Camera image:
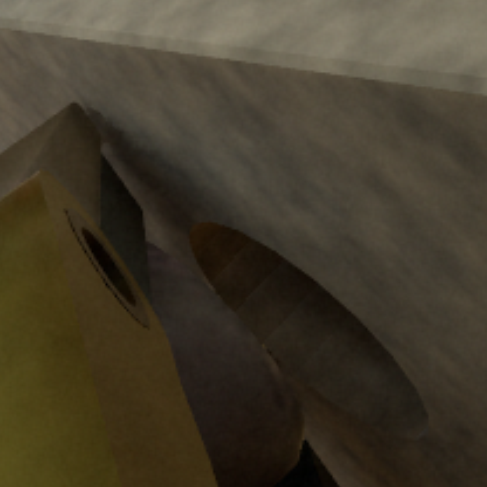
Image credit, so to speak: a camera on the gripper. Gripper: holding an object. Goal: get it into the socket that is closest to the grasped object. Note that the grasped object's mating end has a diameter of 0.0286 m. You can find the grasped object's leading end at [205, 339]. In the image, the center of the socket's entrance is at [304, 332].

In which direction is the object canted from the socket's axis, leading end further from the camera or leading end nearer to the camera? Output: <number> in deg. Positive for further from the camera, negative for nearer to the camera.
3
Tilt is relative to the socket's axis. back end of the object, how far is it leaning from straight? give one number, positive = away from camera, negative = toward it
-3°
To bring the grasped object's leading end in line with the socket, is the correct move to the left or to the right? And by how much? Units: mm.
Right, 6 mm
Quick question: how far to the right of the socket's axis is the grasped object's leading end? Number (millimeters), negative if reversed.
-6
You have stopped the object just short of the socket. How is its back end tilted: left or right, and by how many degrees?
Left, 4°
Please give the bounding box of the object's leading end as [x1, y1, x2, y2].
[106, 227, 311, 447]
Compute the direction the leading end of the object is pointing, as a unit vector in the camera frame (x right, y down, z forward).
[0.74, -0.65, 0.19]
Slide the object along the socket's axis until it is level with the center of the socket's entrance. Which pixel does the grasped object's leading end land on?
[255, 285]
